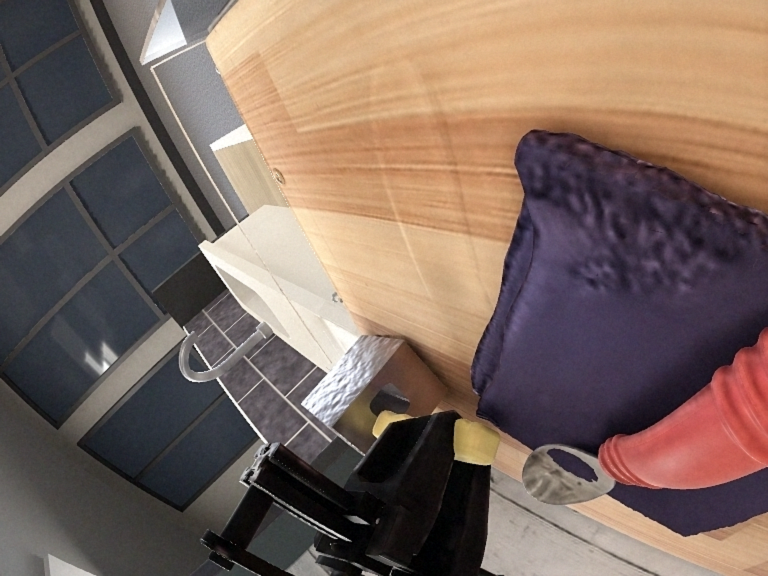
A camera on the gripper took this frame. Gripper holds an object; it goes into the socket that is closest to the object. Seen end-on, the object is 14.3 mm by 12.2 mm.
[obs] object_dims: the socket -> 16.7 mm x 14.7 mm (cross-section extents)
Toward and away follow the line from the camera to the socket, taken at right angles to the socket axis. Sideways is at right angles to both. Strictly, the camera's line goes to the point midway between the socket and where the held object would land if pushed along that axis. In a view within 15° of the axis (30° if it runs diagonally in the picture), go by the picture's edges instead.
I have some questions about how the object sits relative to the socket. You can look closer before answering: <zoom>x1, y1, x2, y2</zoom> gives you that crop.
<zoom>310, 340, 490, 520</zoom>
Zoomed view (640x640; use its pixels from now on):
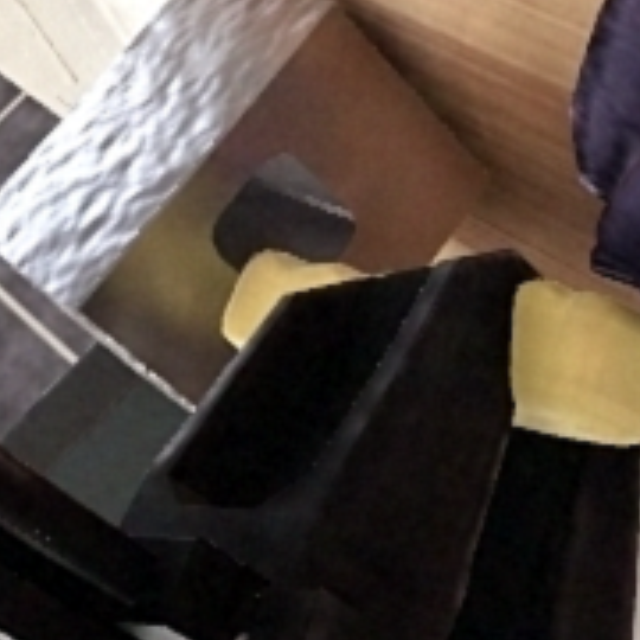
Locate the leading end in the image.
[273, 309]
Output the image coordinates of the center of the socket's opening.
[285, 232]
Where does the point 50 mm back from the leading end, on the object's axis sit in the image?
[595, 365]
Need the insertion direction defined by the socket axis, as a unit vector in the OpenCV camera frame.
[-0.49, 0.06, 0.87]
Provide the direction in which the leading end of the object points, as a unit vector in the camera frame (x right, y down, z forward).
[-0.54, 0.20, 0.82]
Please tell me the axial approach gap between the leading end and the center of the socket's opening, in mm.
3.3 mm
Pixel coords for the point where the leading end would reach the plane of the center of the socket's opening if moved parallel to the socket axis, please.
[259, 302]
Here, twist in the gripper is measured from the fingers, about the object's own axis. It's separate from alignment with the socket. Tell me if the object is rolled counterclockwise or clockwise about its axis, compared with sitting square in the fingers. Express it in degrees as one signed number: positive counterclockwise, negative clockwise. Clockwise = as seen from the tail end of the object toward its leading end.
13.7
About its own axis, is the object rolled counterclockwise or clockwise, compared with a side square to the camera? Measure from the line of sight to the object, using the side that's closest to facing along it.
clockwise
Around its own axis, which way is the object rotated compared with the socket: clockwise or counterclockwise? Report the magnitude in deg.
counterclockwise, 15.2°
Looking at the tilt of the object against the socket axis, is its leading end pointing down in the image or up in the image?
down
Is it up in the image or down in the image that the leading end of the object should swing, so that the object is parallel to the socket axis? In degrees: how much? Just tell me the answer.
up, 9.2°
